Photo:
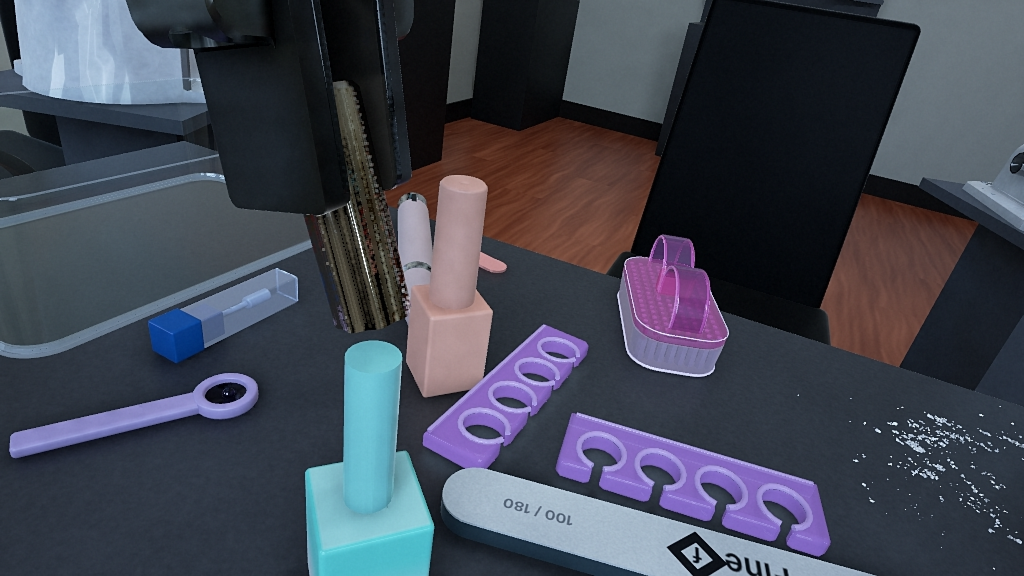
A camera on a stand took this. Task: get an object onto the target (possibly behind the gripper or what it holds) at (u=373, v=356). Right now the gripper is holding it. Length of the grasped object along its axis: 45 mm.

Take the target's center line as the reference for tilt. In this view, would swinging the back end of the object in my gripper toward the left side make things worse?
Yes
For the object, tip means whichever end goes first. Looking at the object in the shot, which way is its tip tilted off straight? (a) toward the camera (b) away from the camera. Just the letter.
a
